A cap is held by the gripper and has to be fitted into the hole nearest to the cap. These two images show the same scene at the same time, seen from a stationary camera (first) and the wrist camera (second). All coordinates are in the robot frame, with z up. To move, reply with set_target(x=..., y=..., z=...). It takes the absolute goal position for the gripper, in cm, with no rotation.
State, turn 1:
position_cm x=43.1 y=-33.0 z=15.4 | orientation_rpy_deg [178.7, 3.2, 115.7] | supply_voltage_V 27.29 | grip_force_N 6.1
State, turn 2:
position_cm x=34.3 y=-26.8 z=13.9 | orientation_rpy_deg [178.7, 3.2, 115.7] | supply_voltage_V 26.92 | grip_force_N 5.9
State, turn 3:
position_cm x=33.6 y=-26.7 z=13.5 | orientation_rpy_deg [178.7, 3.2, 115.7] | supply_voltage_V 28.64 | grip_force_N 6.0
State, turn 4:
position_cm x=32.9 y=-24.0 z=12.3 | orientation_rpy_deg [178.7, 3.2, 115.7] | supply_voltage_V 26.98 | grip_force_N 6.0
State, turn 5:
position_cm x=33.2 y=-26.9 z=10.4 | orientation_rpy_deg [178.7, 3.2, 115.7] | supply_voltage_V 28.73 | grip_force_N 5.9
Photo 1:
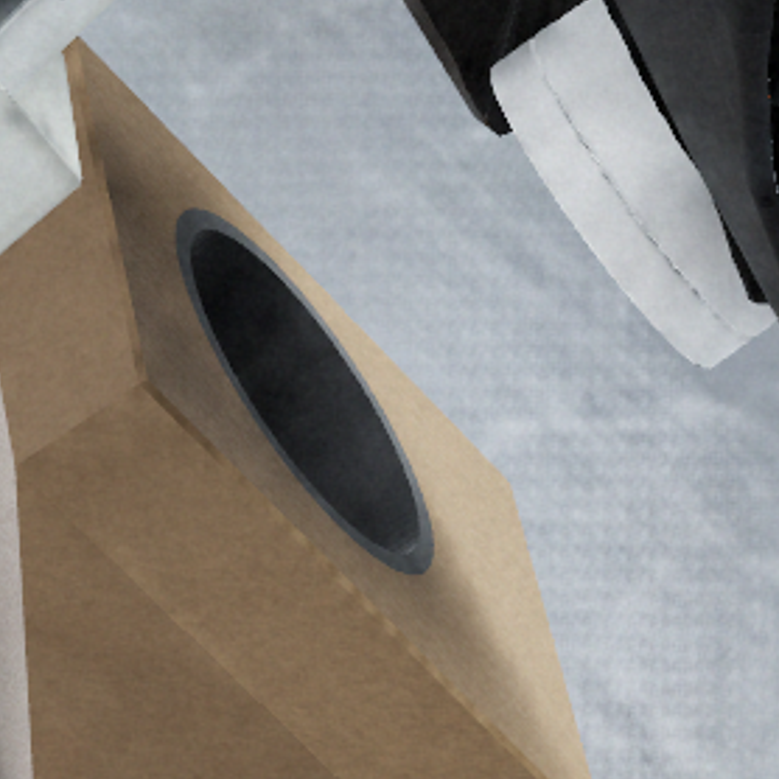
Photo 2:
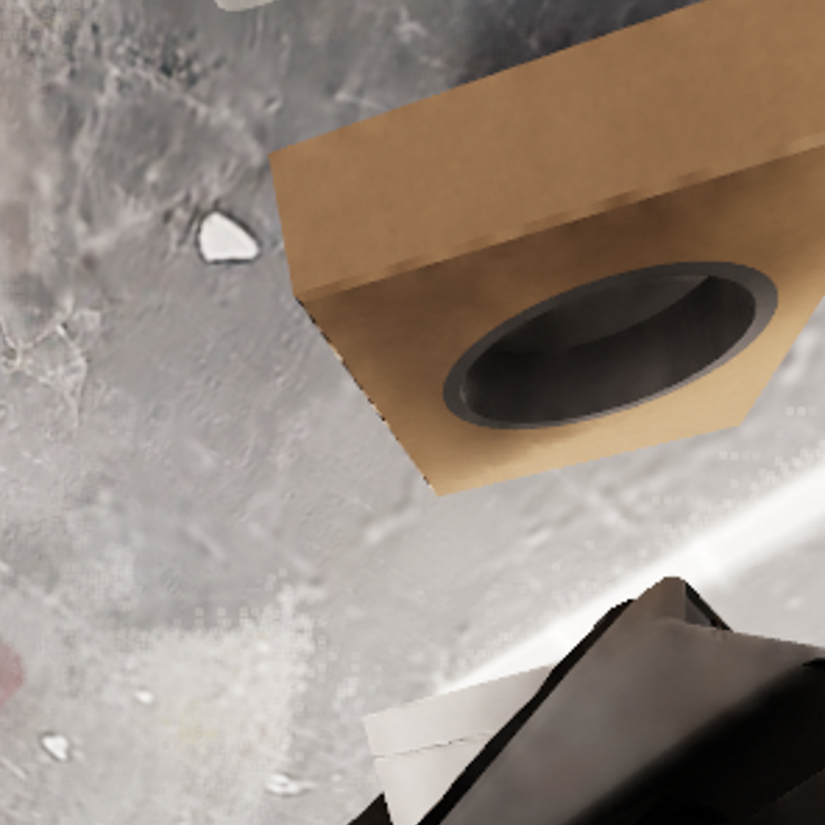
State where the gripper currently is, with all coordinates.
x=33.2 y=-26.9 z=10.4
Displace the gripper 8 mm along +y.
set_target(x=33.2, y=-26.1, z=10.4)
